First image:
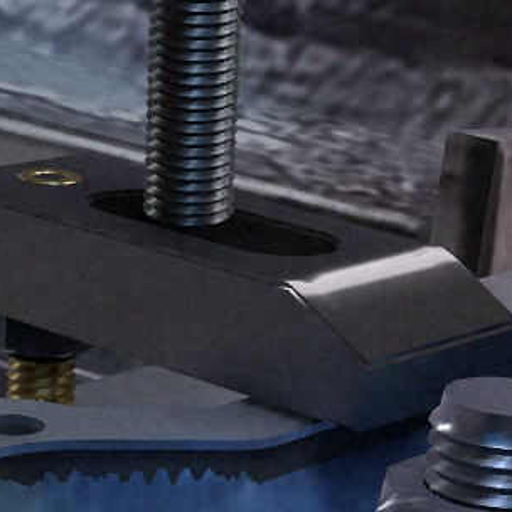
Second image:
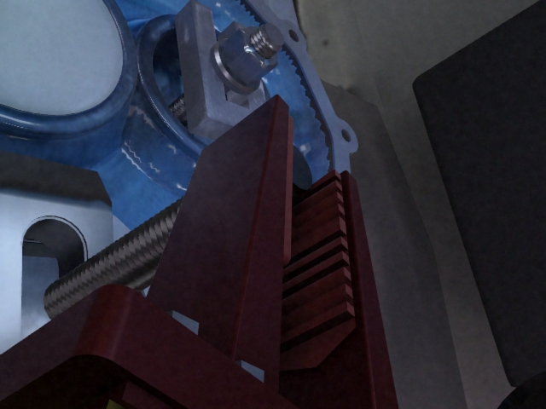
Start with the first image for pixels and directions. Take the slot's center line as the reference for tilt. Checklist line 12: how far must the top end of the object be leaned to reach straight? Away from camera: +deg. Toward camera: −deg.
9°
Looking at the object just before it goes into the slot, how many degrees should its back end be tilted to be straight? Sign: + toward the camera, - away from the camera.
-9°
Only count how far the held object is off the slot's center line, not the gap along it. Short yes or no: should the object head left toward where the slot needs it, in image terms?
No
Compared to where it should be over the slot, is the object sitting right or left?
left
